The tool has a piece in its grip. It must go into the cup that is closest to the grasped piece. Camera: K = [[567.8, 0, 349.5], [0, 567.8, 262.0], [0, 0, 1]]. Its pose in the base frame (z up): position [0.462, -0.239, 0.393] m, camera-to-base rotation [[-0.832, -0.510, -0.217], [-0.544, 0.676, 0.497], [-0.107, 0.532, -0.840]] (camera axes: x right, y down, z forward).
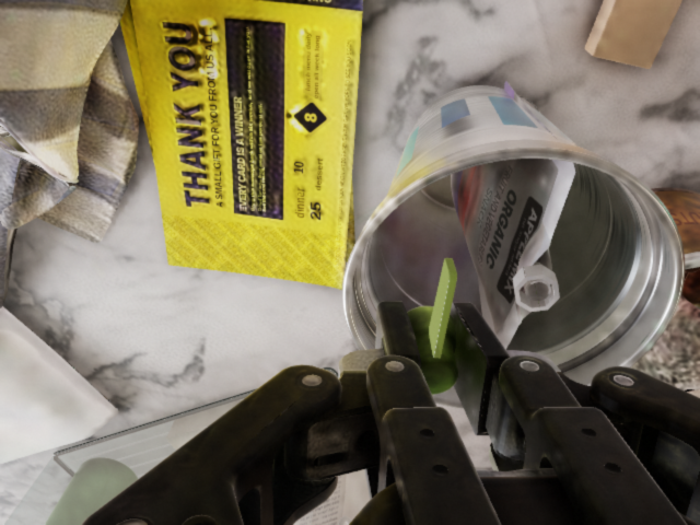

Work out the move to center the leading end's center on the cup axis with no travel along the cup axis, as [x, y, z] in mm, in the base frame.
[-17.3, -16.9, 0.0]

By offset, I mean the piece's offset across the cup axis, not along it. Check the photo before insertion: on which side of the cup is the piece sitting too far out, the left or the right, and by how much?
The left, 24 mm

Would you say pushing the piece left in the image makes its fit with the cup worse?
Yes

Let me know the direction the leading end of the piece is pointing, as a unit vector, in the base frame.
[0.10, 0.05, -0.99]

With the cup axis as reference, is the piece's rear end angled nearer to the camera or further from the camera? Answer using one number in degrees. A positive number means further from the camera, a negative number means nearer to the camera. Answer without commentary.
2

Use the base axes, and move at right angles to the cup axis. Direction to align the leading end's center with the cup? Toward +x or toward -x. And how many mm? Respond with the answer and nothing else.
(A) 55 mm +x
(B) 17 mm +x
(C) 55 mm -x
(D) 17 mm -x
D

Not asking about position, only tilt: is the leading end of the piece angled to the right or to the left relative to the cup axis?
Left

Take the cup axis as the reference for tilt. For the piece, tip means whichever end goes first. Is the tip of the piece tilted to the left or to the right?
The tip is tilted to the left.

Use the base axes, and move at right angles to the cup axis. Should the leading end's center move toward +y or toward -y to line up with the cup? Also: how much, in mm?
17 mm -y

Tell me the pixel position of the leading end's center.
(424, 326)

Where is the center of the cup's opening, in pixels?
(504, 302)

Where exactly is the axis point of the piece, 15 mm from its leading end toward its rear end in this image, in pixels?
(430, 361)

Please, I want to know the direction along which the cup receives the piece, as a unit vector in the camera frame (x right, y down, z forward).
[0.11, -0.53, 0.84]

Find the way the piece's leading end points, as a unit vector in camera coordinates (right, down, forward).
[0.00, -0.54, 0.84]

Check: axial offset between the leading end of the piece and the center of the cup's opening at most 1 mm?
No

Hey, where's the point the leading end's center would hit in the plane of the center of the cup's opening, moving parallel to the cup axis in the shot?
(424, 309)

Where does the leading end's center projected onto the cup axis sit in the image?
(508, 319)
